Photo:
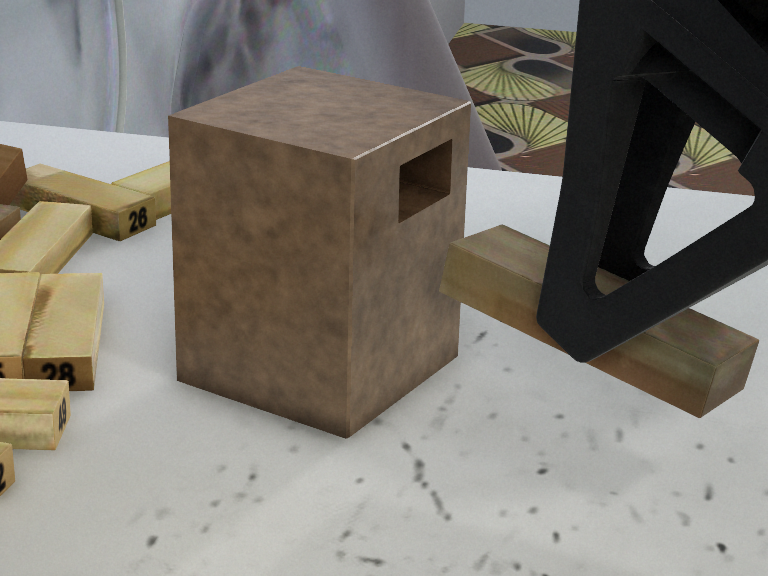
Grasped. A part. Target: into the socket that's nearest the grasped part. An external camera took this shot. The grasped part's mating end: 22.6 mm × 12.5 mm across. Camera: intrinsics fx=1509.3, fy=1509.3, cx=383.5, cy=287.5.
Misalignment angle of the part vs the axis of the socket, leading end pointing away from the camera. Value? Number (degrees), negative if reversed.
+1.7
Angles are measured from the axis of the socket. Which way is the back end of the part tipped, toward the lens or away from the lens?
Toward the lens
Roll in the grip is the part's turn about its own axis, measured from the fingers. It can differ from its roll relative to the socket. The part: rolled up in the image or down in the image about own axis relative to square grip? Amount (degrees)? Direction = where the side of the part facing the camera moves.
down, 5.7°
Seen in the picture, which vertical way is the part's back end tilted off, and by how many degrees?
Down, 9.1°
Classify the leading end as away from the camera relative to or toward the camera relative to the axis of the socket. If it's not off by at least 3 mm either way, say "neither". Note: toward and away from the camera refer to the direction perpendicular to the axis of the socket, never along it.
neither
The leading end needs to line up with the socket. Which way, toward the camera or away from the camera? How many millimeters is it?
away, 1 mm
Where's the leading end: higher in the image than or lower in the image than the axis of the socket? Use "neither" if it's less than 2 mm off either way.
lower
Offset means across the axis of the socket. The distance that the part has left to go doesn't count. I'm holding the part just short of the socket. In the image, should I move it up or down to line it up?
up
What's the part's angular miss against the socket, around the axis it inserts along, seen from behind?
5.5 degrees clockwise
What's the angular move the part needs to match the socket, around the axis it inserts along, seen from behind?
5.5 degrees counterclockwise
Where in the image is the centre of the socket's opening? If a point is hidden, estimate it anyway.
[425, 180]
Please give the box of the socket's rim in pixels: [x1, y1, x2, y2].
[397, 138, 452, 224]
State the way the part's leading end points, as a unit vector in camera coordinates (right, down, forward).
[-0.78, -0.39, 0.49]
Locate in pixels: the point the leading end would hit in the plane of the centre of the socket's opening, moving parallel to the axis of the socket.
[409, 240]
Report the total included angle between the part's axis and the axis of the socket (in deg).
9.3°
